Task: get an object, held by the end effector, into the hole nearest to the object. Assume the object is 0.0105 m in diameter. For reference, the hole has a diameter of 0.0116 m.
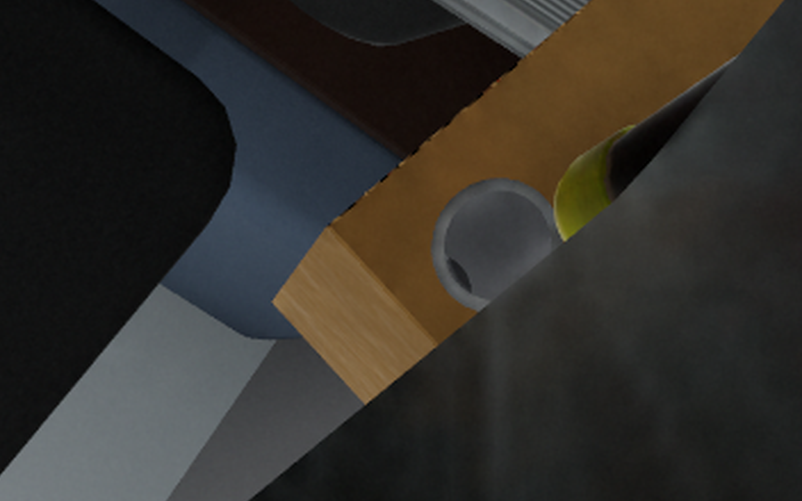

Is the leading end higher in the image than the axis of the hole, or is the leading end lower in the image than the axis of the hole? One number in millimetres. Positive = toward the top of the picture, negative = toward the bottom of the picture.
-1.4
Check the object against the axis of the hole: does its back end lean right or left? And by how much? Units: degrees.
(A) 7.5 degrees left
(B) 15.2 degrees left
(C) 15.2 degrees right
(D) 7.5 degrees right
D
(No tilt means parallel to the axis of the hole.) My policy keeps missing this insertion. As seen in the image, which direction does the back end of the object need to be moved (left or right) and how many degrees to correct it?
Left, 7.5 degrees
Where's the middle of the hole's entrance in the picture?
(498, 244)
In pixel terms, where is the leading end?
(596, 213)
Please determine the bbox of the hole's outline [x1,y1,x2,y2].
[444, 190, 551, 300]
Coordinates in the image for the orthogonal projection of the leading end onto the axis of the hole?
(564, 194)
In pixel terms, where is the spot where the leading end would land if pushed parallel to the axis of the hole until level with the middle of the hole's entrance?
(526, 260)
